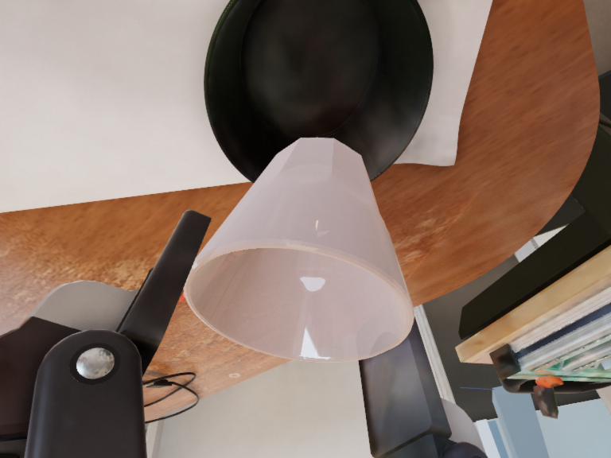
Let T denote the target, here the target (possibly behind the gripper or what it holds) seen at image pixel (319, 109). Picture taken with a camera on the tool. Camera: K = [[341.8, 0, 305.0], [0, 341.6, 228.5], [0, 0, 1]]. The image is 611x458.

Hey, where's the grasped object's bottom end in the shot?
(320, 176)
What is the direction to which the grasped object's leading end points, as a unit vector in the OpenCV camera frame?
[0.14, -0.73, 0.67]
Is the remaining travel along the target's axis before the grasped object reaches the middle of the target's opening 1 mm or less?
no
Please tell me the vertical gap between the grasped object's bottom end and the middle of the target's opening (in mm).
17.2
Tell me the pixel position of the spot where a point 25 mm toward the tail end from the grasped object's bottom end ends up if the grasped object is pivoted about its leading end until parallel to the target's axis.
(329, 227)
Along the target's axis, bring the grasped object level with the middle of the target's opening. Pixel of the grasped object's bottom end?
(315, 149)
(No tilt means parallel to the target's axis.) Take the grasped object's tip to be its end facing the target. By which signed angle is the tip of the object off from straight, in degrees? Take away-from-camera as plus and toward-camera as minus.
+3.4°
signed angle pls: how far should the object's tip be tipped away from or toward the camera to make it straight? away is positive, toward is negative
-3.4°
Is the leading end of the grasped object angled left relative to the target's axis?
no
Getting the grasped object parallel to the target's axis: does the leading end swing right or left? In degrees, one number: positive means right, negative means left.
-12.8
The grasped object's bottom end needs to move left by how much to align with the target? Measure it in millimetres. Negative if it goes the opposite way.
-4.7
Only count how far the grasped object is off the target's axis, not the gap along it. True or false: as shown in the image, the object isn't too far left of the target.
False
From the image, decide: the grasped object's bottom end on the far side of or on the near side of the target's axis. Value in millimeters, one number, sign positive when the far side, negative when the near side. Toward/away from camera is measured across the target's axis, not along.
16.7
